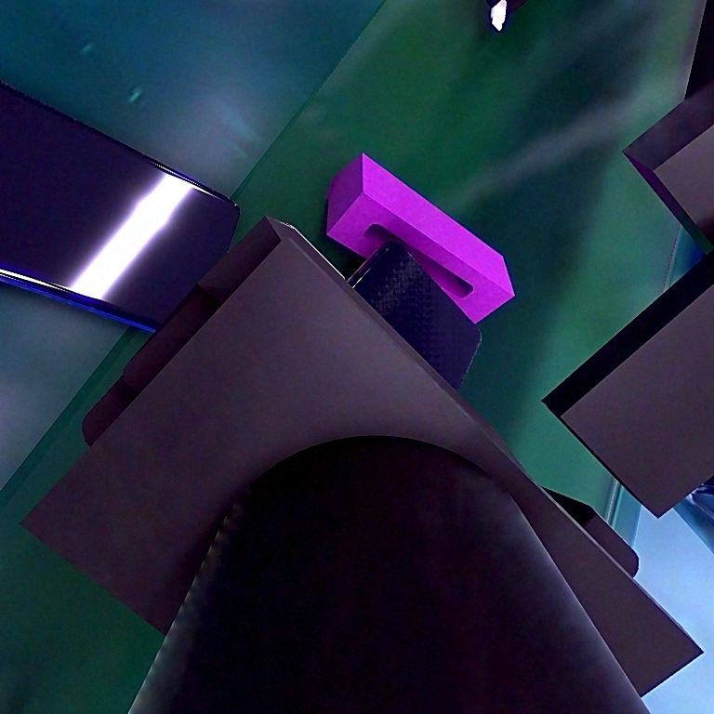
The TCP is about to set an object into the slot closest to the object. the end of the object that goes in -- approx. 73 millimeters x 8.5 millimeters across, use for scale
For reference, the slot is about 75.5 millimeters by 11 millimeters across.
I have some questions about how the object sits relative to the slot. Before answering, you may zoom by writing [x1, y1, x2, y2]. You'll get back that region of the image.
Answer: [330, 170, 530, 370]
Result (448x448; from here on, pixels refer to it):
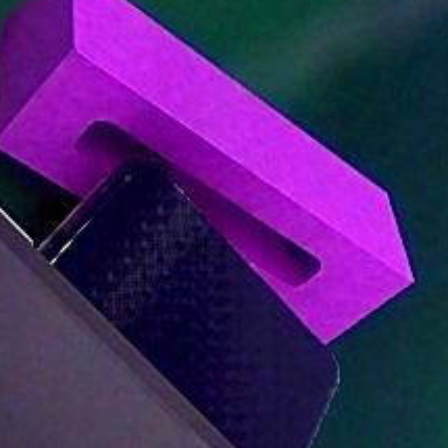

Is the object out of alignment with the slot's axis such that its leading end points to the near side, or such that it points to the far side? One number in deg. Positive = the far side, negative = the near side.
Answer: 16

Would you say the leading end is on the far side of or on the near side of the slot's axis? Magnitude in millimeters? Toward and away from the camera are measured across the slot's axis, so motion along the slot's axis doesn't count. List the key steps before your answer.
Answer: Leading end at (235, 266), slot at (205, 209)
Gap along the axis ≈ 18.1 mm
Pushed straight in, it lands at (228, 215)
Its miss has a component of 9.9 px to the far side
Scale that way ≈ 3.13 px/mm
Offset = 9.9 / 3.13 = 3.2 mm
=> 3.2 mm to the far side
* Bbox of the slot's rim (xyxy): [75, 125, 320, 282]
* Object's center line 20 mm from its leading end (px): (206, 310)
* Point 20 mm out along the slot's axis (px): (213, 265)
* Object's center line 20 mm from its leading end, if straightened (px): (245, 327)
